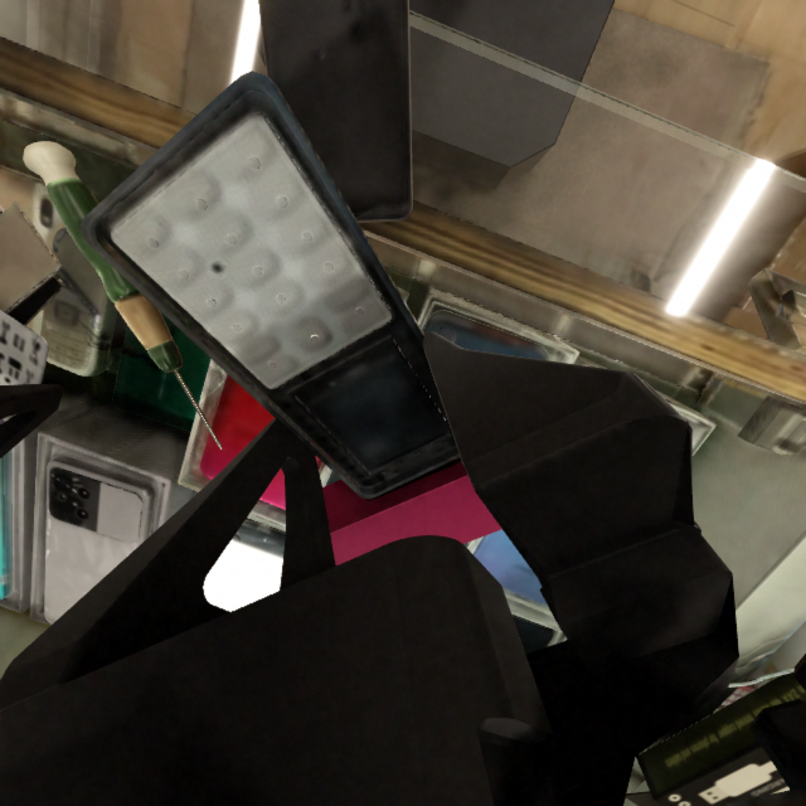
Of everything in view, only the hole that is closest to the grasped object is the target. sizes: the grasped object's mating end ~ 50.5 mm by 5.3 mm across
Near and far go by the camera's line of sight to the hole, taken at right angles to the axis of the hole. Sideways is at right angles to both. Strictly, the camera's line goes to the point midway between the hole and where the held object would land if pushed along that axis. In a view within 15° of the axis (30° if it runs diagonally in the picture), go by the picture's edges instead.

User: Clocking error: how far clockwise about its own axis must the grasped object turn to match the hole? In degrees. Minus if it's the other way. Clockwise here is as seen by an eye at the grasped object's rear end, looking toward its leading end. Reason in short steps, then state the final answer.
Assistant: Across its leading end, its midline runs from [367, 496] to [482, 441]
Matched to the hole, that would run from [367, 494] to [483, 442]
So it's rolled about 1° counterclockwise
Answer: 1
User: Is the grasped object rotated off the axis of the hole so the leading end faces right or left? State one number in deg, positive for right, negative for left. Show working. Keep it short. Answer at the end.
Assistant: Leading end at [423, 469]
50 mm back along its center line: [344, 376]
If it were straight, that would be at [347, 374]
The difference has a component of 3.2 px left
At about 3.48 px/mm, that's 3.2 / 3.48 = 0.9 mm
Its rear end leans asin(0.9 / 50) = 1° that way, so its leading end points right
Answer: 1
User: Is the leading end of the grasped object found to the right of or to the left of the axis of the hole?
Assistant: left
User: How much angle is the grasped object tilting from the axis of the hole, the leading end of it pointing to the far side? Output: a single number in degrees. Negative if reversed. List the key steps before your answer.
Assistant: Leading end at [423, 469]
50 mm back along its center line: [344, 376]
If it were straight, that would be at [347, 374]
The difference has a component of 0.1 px to the near side
At about 1.65 px/mm, that's 0.1 / 1.65 = 0.1 mm
Its rear end leans asin(0.1 / 50) = 0° that way
Answer: 0
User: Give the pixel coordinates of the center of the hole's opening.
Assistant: [430, 463]
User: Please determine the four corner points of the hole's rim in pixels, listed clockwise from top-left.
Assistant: [365, 481], [496, 422], [505, 442], [366, 503]
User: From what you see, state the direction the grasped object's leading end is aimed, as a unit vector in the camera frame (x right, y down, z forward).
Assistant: [0.48, 0.64, 0.60]
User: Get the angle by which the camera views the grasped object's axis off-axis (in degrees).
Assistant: 44°
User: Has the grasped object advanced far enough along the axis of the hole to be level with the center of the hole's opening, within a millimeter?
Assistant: yes
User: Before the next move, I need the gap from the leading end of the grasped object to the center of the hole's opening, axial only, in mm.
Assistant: 0.6 mm
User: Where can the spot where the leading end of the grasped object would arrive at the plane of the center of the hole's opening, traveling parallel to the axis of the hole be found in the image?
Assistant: [423, 470]
